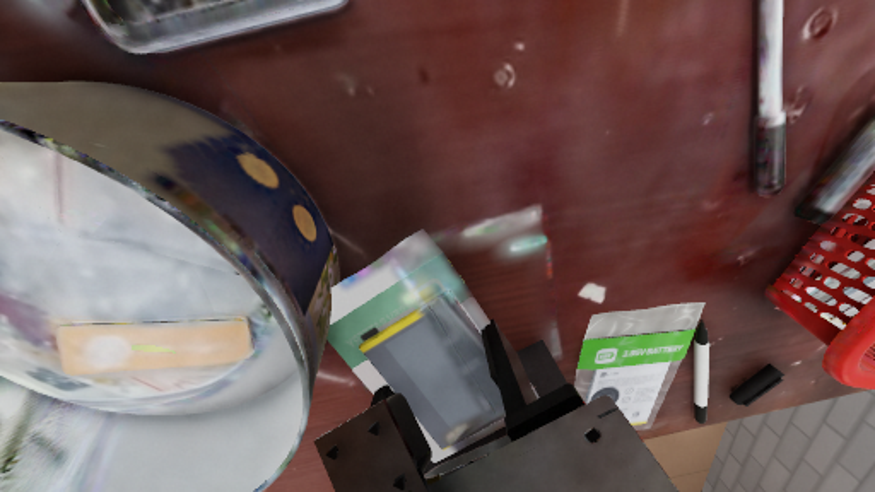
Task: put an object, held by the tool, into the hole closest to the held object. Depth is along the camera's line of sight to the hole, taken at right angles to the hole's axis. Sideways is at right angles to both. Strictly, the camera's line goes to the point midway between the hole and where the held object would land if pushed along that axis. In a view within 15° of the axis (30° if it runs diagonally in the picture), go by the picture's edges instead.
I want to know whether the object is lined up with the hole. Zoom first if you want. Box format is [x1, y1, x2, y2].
[290, 162, 620, 492]
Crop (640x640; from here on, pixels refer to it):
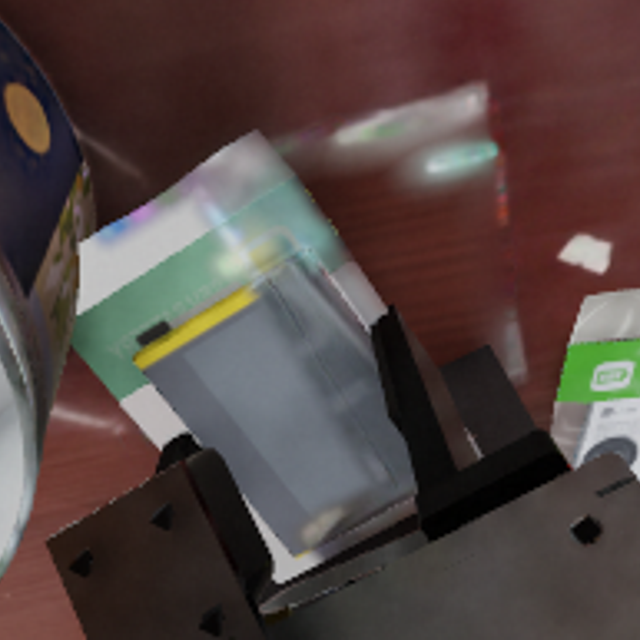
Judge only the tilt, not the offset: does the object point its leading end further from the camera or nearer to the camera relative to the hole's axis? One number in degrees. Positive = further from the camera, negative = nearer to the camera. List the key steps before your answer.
If it were straight, the object would be seen about 35° from end-on
It's seen about 51° from end-on
Its back end leans 51 - 35 = 16° further from the camera, so its leading end points nearer to the camera
Answer: -16
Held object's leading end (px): (385, 530)
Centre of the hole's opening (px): (373, 560)
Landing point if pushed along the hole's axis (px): (393, 540)
